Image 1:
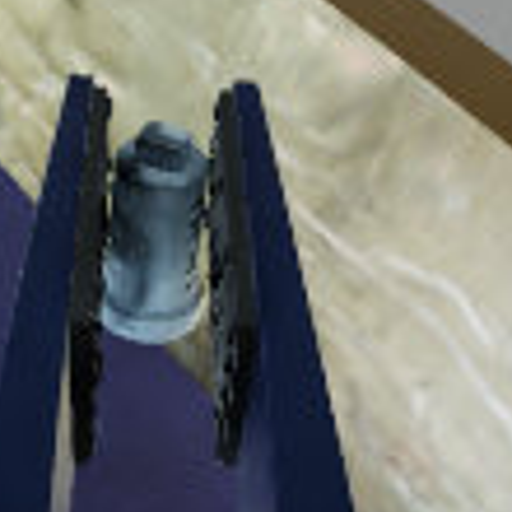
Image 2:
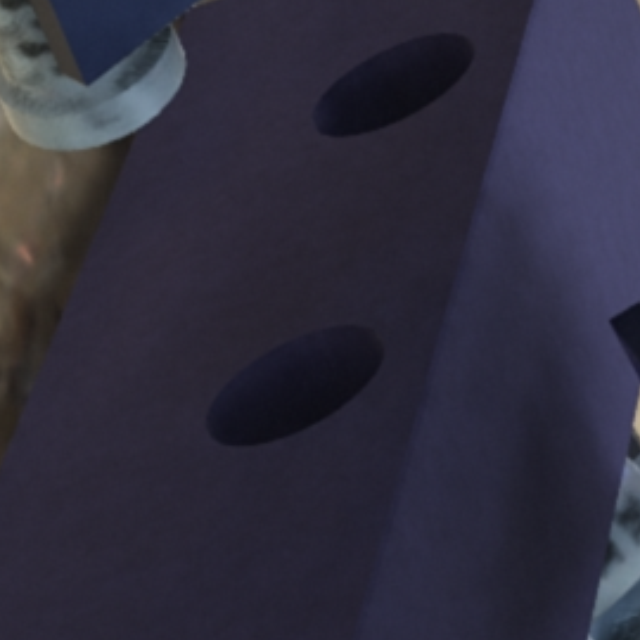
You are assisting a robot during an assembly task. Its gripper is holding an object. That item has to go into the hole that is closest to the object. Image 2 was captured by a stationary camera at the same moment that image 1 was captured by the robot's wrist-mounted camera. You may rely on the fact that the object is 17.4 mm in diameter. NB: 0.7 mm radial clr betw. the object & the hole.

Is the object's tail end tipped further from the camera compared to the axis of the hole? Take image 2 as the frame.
no
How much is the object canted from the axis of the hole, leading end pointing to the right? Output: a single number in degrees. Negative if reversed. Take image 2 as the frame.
-4
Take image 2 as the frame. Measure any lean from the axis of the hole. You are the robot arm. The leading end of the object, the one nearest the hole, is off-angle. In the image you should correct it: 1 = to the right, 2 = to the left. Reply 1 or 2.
1
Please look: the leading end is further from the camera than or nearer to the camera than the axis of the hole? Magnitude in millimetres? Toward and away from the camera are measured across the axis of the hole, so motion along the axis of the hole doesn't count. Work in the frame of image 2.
7 mm further
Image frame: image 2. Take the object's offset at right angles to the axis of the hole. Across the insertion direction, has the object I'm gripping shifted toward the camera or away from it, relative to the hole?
It has shifted away from the camera.
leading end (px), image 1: [148, 306]
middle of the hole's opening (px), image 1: [51, 417]
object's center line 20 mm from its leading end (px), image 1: [157, 209]
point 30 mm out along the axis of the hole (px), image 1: [97, 307]
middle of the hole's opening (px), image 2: [294, 385]
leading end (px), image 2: [98, 90]
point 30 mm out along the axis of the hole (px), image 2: [154, 127]
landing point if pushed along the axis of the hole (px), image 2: [252, 372]
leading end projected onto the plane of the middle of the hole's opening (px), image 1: [91, 427]
